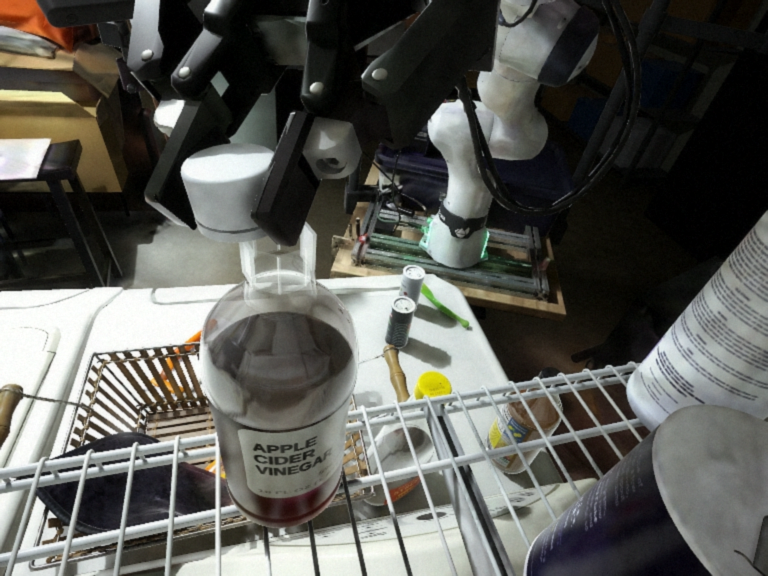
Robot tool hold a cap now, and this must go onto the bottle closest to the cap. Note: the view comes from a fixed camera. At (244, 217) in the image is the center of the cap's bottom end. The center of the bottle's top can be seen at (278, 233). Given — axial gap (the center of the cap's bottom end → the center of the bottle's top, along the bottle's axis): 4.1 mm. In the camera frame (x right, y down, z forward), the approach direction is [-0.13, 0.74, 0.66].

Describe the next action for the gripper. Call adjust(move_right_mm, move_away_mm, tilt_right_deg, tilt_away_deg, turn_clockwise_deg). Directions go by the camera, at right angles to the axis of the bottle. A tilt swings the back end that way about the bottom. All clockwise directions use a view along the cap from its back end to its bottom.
adjust(10.8, -4.6, 6, -3, 0)
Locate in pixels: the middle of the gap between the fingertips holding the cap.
(220, 226)
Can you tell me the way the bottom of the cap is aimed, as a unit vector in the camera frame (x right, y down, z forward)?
[-0.01, 0.76, 0.65]
